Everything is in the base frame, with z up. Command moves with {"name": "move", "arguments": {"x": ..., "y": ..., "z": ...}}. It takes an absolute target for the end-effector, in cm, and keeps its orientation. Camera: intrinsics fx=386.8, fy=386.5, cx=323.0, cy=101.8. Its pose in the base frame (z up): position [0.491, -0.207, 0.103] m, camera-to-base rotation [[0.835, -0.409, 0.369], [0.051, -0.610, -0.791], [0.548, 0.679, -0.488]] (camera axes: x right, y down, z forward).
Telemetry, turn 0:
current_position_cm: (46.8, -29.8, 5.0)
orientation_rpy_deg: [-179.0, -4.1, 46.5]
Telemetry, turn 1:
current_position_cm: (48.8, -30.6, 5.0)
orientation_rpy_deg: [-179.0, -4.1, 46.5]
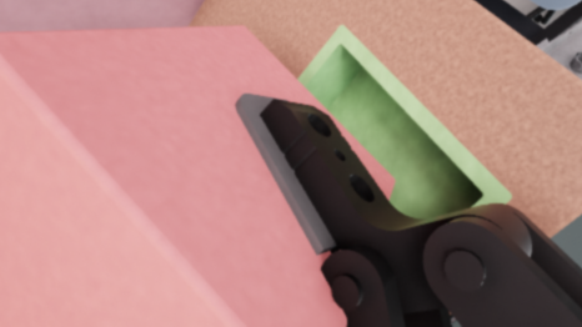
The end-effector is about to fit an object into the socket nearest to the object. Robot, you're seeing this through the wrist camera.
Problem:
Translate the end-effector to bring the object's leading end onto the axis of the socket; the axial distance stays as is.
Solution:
{"name": "move", "arguments": {"x": 49.7, "y": -29.7, "z": 6.7}}

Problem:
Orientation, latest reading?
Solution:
[-179.0, -4.1, 46.5]

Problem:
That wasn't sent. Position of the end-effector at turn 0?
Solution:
(46.8, -29.8, 5.0)
